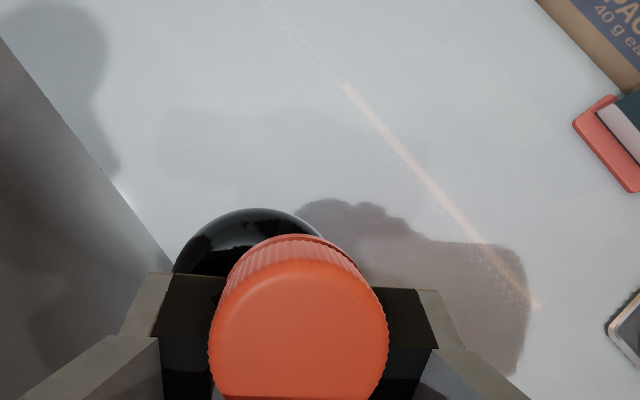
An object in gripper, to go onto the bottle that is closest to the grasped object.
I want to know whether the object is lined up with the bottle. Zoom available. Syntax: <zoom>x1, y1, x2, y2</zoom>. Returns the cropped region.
<zoom>70, 60, 410, 400</zoom>
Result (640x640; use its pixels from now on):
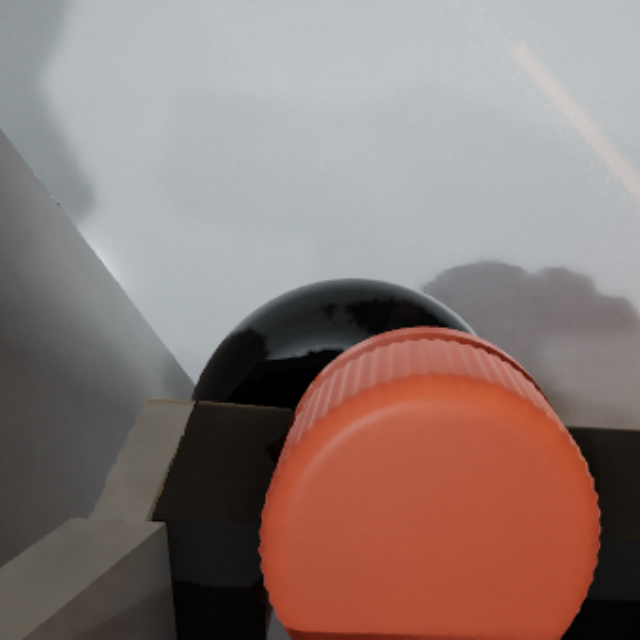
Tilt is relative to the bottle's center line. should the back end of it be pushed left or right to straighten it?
left
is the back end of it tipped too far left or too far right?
right
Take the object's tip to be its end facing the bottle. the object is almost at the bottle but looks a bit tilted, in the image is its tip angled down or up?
its tip is angled up.
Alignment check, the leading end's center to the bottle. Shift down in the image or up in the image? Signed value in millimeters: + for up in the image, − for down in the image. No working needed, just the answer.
0.2
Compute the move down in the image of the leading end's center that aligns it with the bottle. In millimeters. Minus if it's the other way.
-0.2
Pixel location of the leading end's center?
[423, 460]
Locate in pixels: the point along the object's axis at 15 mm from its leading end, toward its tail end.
[431, 517]
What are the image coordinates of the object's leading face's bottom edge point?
[419, 591]
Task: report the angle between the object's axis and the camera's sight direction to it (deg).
20
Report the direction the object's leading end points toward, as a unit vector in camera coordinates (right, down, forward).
[-0.11, -0.08, 0.99]
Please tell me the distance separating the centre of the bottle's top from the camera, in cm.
9.3 cm
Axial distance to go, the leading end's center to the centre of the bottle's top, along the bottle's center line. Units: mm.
Can't tell exactly from nearly end-on: roughly 0 to 8 mm. A look from the side would settle it.
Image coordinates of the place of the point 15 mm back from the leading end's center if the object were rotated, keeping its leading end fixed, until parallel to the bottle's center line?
[422, 474]
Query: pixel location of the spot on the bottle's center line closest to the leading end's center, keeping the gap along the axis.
[301, 459]
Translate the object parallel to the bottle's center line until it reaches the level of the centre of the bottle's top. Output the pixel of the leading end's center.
[423, 457]
